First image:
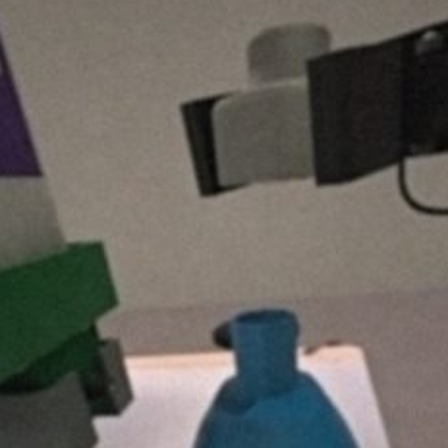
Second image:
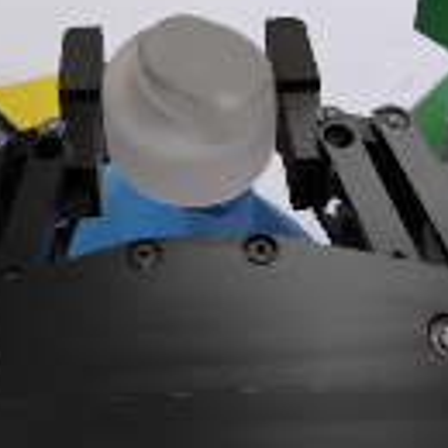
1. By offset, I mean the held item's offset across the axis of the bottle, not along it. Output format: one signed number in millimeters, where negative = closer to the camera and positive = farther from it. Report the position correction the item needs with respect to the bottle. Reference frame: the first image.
-2.1

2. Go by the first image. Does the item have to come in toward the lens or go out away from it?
in

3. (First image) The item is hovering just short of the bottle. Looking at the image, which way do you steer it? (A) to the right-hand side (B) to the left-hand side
B
